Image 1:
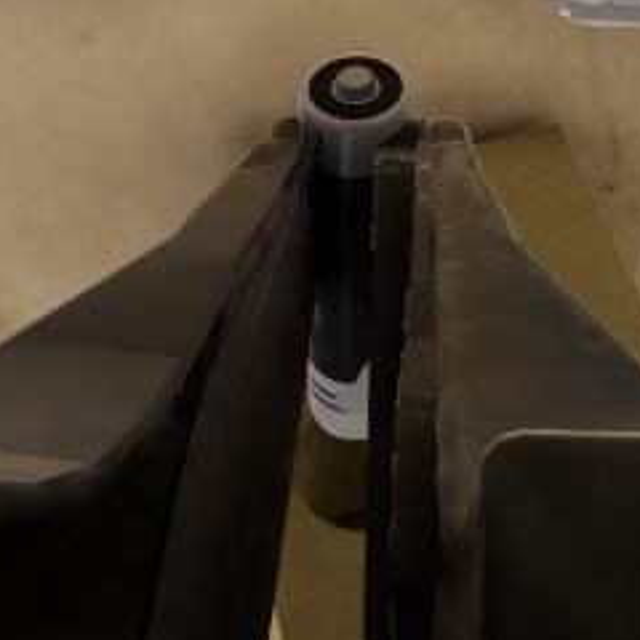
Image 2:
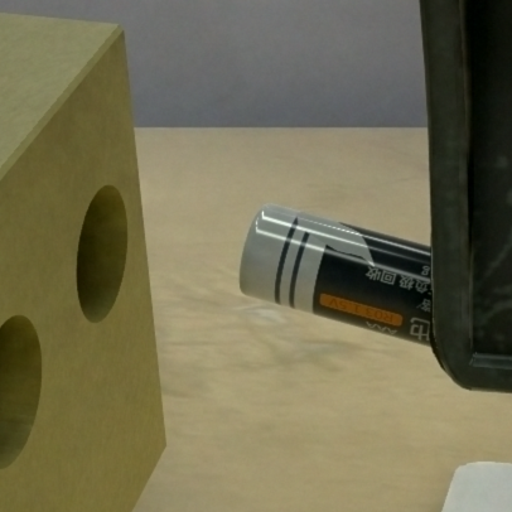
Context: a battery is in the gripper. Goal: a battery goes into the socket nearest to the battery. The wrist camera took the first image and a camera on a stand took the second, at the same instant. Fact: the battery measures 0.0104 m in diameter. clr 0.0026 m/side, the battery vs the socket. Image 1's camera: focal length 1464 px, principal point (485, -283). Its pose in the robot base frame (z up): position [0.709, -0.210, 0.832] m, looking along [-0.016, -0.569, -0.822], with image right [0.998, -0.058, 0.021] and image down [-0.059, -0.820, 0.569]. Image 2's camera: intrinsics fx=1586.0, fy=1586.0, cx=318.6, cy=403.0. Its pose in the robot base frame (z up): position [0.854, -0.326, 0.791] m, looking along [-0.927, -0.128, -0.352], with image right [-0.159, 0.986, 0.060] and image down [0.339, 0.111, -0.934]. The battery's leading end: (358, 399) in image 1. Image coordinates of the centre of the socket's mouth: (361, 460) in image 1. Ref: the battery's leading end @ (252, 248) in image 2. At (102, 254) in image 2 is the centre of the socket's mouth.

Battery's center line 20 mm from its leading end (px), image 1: (357, 261)
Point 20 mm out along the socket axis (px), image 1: (358, 359)
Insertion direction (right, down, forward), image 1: [-0.03, 0.82, 0.57]
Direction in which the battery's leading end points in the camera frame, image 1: [-0.03, 0.89, 0.45]
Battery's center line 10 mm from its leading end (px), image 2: (339, 271)
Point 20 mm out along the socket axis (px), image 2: (274, 276)
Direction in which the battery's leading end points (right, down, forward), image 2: [-0.95, -0.27, 0.16]
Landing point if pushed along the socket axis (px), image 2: (103, 229)
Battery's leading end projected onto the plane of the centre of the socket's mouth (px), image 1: (360, 485)
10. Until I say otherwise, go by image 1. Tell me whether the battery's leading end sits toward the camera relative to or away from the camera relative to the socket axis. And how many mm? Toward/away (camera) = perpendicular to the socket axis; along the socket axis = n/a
Toward, 2.9 mm
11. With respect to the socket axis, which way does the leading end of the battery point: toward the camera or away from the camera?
Toward
